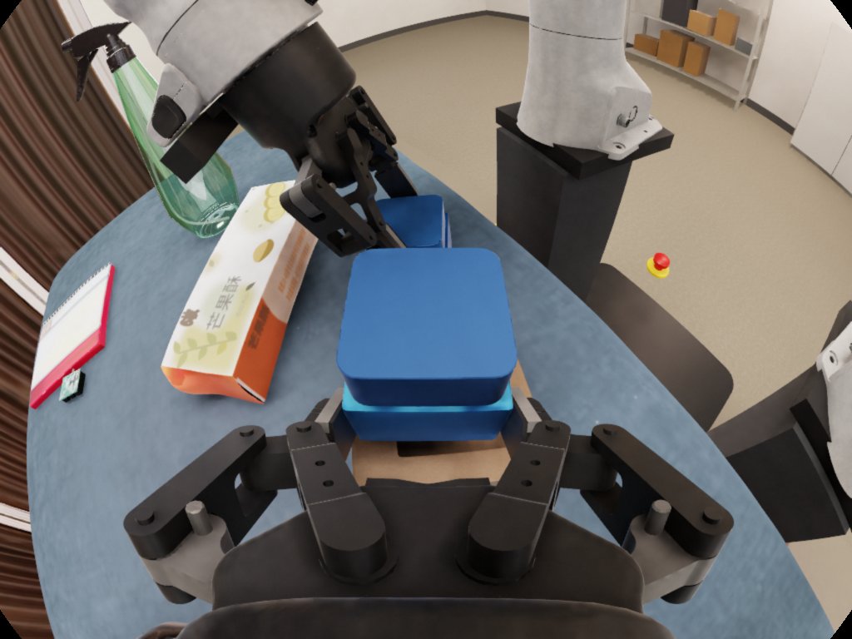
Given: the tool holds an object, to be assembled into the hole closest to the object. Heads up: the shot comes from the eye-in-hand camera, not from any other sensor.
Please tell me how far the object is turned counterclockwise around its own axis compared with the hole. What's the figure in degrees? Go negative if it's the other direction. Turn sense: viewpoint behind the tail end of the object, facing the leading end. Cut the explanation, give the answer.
-7.6
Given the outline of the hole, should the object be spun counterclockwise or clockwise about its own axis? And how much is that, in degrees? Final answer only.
Counterclockwise, 7.6 degrees
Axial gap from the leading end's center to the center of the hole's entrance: 12.1 mm
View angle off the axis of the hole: 35.6 degrees
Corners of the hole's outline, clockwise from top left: (386, 348), (495, 346), (528, 444), (398, 457)
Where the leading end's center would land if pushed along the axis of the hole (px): (424, 392)
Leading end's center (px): (427, 379)
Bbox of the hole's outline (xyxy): [386, 346, 528, 457]
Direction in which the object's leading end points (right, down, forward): [0.01, 0.59, 0.81]
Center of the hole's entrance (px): (454, 395)
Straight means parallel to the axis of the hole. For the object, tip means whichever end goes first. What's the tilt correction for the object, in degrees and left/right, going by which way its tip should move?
6.1° left
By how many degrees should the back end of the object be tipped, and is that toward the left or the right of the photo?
6.1°, toward the right.
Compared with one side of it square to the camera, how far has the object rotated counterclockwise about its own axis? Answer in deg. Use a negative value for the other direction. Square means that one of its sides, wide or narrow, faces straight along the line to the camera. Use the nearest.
-0.9
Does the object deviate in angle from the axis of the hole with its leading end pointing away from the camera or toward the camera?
Away
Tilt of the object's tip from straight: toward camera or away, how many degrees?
Away, 11.4°
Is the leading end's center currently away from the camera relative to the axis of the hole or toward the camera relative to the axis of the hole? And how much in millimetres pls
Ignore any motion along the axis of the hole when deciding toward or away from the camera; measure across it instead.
Toward, 4.5 mm
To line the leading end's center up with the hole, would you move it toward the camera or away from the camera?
Away
